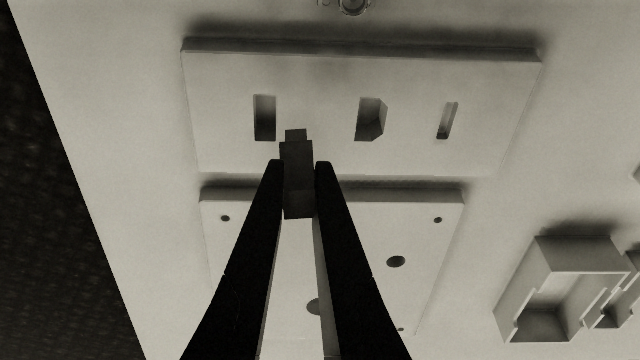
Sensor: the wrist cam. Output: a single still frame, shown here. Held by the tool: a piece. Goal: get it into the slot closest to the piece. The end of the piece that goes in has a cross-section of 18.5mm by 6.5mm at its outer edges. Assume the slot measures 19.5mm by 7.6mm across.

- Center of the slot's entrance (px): (264, 118)
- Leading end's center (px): (297, 154)
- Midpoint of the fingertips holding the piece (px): (295, 166)
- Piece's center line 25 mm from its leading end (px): (299, 203)
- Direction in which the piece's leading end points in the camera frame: [-0.05, -0.57, 0.82]
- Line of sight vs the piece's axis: 32 degrees
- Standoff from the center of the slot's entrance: 20 mm
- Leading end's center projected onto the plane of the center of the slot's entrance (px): (297, 118)
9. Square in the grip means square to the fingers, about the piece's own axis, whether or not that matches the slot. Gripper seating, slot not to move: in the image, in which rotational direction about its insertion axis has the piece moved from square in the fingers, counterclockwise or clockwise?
Counterclockwise
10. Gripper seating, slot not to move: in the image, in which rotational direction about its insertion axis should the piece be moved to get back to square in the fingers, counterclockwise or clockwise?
Clockwise
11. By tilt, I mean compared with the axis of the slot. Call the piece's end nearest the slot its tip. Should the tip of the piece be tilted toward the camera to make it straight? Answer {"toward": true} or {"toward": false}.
{"toward": true}
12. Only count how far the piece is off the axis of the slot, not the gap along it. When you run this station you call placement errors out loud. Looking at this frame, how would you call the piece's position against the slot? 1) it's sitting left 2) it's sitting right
2
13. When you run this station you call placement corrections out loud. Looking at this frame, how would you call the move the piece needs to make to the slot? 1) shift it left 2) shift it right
1
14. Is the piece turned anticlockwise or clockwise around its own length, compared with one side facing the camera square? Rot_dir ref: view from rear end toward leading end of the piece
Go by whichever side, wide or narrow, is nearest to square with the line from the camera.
Anticlockwise
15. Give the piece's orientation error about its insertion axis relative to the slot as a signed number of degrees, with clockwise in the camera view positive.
-6°
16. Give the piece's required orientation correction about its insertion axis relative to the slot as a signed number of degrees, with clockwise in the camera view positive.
6°
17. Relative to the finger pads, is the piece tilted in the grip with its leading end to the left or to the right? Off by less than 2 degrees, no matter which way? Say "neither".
neither
